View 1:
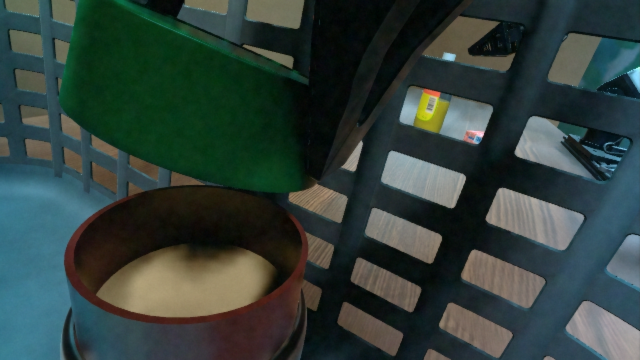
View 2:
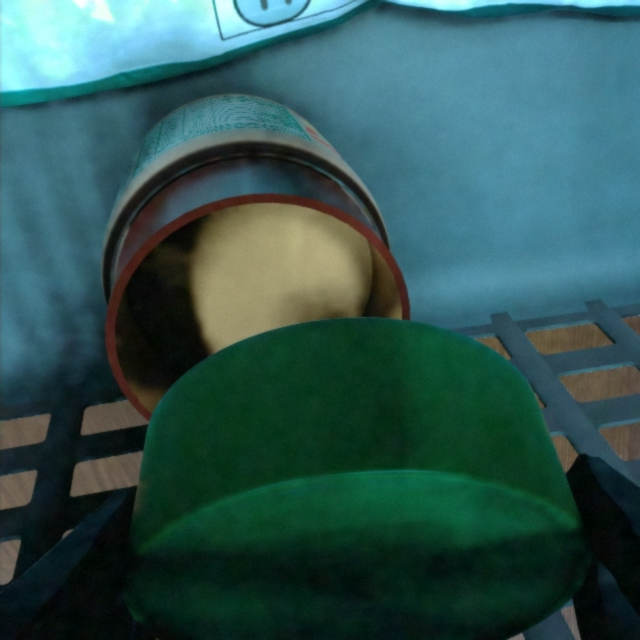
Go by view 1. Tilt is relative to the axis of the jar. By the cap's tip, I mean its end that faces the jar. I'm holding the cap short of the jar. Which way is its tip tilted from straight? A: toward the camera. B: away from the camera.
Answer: A
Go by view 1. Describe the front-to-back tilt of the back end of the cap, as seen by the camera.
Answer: Leaning away from the camera
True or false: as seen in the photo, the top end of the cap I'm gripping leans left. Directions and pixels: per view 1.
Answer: False
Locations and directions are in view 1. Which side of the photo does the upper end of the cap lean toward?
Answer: The right.
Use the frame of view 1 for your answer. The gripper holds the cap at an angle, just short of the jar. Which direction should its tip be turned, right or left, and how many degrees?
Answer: Right, 15 degrees
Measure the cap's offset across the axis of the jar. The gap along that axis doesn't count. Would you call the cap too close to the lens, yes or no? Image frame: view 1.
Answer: No
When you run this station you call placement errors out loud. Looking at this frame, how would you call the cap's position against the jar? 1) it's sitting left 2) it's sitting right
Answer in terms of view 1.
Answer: 2
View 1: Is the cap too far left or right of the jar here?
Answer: right
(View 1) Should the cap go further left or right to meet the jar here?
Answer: left
